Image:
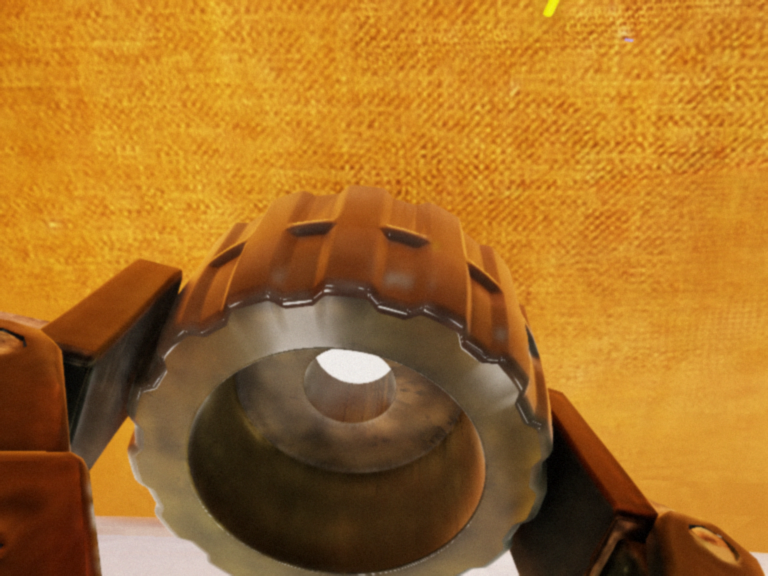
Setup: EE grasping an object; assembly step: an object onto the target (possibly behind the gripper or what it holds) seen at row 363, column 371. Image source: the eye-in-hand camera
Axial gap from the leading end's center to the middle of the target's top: 5 mm
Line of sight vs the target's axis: 30 degrees
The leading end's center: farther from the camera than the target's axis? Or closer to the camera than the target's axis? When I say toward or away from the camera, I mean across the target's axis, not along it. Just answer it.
Closer
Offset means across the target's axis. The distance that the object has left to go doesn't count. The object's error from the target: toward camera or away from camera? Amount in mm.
Toward camera, 6 mm.
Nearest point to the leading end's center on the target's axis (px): [370, 377]
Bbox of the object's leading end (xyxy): [188, 183, 527, 470]
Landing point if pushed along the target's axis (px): [358, 333]
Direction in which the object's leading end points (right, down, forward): [0.05, -0.46, 0.88]
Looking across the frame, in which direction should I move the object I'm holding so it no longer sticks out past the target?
To the right.
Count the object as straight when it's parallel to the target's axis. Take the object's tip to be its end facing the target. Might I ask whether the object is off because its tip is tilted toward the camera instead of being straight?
Yes
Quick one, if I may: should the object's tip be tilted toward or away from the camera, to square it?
Away
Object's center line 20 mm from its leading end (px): [344, 418]
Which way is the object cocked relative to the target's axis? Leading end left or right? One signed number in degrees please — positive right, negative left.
1
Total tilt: 5 degrees
